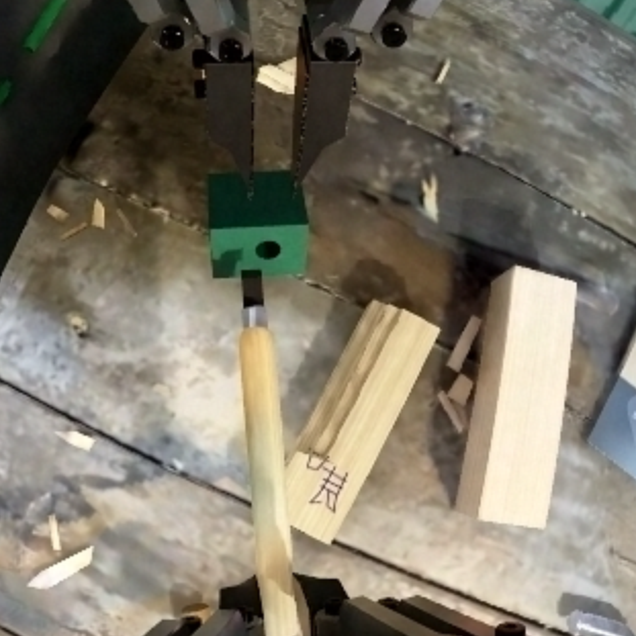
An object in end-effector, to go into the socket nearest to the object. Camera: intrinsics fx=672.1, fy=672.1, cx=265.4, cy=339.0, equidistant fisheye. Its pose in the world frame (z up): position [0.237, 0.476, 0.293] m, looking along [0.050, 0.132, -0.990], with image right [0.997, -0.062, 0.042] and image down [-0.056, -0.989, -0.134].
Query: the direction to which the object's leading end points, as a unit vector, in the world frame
[-0.02, 1.00, 0.03]
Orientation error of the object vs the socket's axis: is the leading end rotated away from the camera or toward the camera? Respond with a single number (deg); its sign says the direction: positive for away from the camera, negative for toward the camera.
-31
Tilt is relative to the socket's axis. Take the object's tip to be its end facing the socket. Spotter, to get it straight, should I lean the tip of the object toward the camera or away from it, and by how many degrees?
Away from the camera, 31°
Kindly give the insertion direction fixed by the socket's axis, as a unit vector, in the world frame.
[0.00, 0.87, -0.50]
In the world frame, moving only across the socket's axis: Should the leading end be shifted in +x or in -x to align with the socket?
+x
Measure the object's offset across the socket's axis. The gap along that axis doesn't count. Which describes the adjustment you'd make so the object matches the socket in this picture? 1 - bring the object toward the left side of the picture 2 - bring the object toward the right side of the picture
2
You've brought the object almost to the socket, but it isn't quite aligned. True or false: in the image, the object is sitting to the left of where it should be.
True
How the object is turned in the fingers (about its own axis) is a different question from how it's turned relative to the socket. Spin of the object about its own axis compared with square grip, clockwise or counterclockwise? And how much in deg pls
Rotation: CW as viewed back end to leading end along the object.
Unclear from this view: probably between 7° clockwise and 21° counterclockwise. A closer look or another angle would help.
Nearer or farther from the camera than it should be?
nearer
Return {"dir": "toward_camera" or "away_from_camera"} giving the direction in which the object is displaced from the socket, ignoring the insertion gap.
{"dir": "toward_camera"}
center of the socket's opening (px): (268, 250)
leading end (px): (250, 269)
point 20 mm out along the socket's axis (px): (272, 291)
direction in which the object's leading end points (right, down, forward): [-0.08, -0.99, 0.10]
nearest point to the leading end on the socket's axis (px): (270, 273)
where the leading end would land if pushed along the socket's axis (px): (249, 246)
